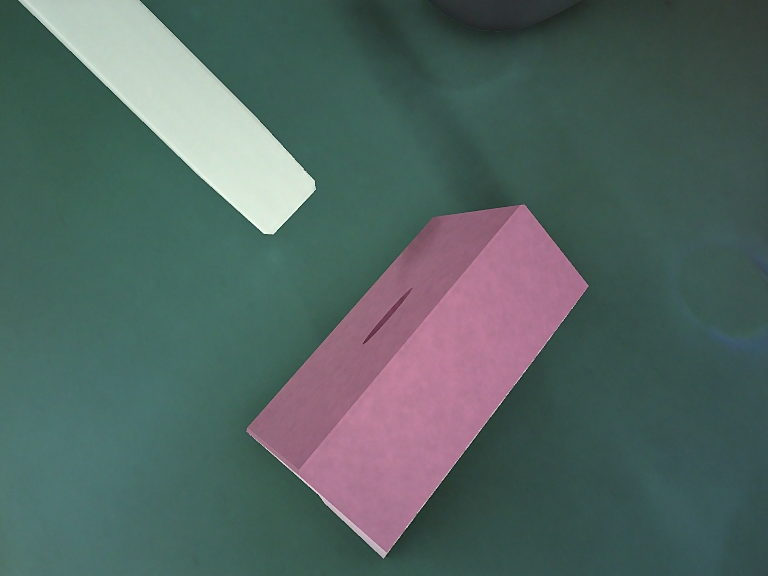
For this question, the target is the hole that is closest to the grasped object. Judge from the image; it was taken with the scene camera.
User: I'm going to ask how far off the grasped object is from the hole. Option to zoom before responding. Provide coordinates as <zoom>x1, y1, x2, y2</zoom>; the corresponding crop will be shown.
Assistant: <zoom>20, 0, 490, 470</zoom>
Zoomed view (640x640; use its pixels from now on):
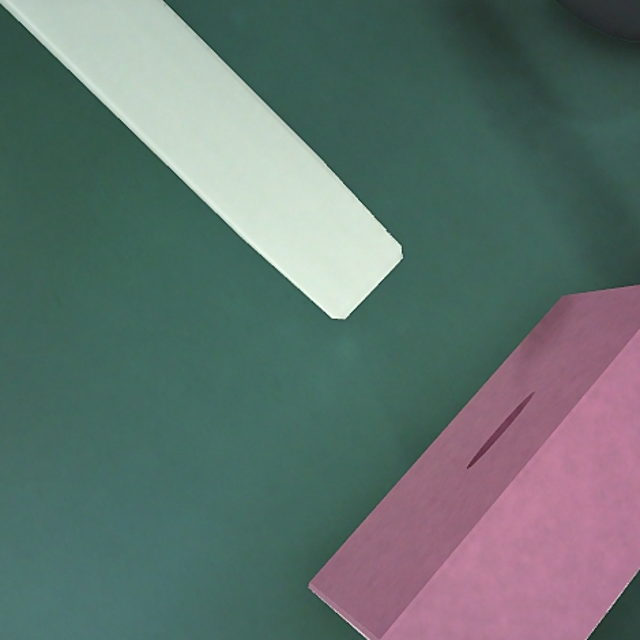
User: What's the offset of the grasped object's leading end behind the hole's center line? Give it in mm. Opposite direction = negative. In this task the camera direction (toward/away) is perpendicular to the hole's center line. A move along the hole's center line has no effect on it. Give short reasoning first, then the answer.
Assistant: Leading end at [374, 288], hole at [501, 429]
Gap along the axis ≈ 33.2 mm
Pushed straight in, it lands at [506, 428]
Its miss has a component of 2.9 px toward the viewer
Scale that way ≈ 2.08 px/mm
Offset = 2.9 / 2.08 = 1.4 mm
Final answer: -1.4
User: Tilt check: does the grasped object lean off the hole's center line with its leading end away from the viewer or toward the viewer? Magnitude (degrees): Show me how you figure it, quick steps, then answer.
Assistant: Leading end at [374, 288]
50 mm back along its center line: [129, 48]
If it were straight, that would be at [134, 34]
The difference has a component of 5.5 px away from the viewer
At about 1.26 px/mm, that's 5.5 / 1.26 = 4.4 mm
Its tail end leans asin(4.4 / 50) = 5° that way, so its leading end points toward the viewer
Final answer: toward, 5°
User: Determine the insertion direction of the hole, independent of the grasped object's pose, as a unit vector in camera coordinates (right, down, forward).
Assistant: [0.64, 0.69, 0.33]
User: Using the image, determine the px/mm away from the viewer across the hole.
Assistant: 2.1
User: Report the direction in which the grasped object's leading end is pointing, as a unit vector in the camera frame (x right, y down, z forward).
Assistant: [0.69, 0.68, 0.24]
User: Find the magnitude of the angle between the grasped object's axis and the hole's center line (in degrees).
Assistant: 6°
